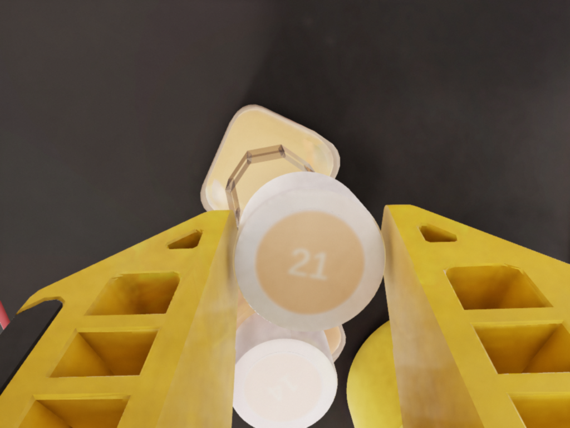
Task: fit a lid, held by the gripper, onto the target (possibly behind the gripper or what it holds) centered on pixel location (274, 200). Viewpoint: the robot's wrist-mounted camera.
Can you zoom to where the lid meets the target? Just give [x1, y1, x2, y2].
[130, 40, 400, 310]
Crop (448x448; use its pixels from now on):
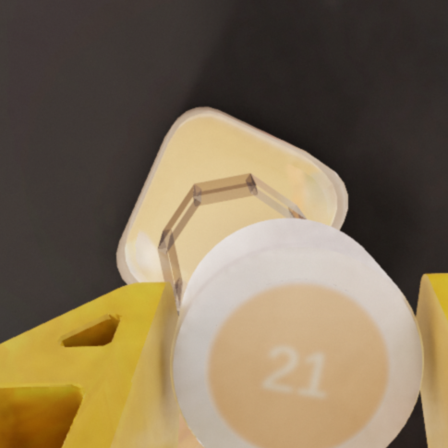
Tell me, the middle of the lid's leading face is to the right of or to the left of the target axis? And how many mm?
right, 6 mm
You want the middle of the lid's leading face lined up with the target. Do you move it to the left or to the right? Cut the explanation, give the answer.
left
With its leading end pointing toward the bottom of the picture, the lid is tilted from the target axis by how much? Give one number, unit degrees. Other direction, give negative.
1
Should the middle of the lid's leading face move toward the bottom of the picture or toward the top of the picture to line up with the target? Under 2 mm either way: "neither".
up
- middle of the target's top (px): (238, 265)
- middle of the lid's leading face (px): (287, 323)
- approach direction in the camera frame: [-0.06, -0.25, 0.97]
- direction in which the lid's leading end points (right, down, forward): [-0.03, -0.23, 0.97]
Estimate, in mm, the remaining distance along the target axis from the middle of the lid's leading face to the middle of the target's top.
Can't tell exactly when looking along the axis: roughly 0 to 11 mm. A look from the side would help.
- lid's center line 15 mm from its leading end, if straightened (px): (299, 362)
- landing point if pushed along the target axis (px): (280, 305)
